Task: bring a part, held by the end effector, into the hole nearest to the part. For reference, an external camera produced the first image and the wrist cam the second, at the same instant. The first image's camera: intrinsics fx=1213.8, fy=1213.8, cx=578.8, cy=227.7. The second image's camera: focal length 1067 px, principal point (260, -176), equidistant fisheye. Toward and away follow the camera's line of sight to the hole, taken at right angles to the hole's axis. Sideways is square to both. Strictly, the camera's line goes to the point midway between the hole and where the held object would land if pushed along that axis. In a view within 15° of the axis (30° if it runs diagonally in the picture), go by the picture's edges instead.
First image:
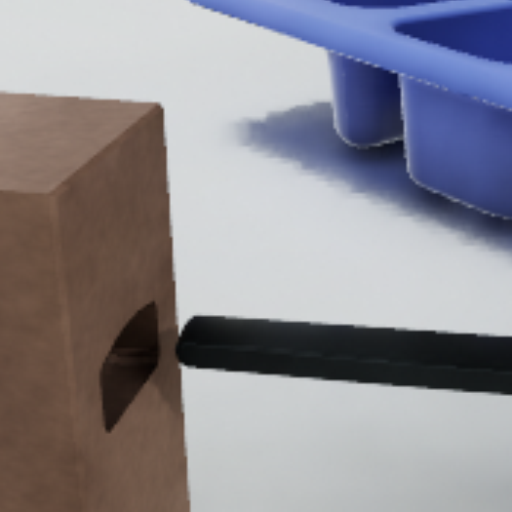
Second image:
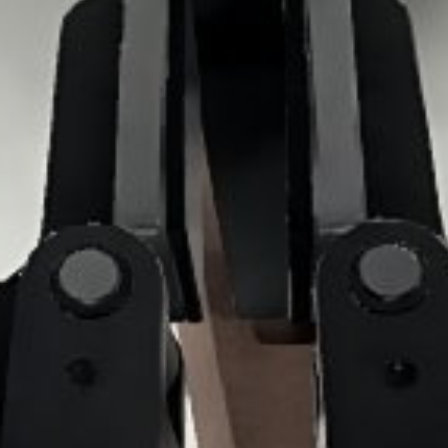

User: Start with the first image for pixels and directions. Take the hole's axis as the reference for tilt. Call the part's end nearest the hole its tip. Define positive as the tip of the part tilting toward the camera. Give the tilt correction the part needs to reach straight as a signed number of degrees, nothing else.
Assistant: -11
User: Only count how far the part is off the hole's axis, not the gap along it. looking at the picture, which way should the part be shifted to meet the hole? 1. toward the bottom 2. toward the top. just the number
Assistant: 1
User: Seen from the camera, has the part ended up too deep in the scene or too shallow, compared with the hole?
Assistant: Too deep
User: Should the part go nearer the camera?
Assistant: Yes
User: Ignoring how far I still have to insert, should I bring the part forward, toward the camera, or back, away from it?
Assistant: I should bring it forward.
